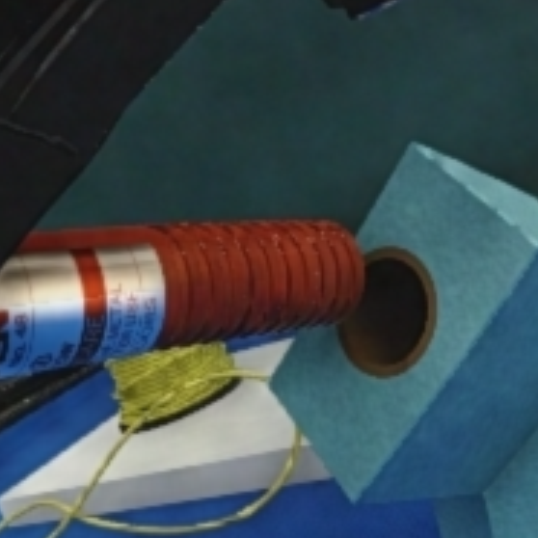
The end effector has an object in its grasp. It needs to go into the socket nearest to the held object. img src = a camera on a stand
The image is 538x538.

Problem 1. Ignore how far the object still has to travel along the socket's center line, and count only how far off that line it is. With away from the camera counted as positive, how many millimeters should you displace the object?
-6 mm

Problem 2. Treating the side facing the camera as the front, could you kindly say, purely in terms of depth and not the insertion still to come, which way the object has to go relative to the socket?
Toward the front

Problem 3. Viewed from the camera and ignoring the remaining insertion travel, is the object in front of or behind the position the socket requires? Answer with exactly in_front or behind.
behind

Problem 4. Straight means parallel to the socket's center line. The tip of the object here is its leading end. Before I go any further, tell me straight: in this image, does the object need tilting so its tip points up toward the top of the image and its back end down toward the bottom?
No

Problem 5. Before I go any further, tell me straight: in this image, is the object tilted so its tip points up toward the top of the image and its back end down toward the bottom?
Yes

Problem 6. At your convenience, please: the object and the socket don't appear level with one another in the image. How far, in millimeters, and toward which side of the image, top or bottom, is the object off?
Toward the top, 5 mm

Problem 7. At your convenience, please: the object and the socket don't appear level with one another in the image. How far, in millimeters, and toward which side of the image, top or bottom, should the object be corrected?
Toward the bottom, 5 mm
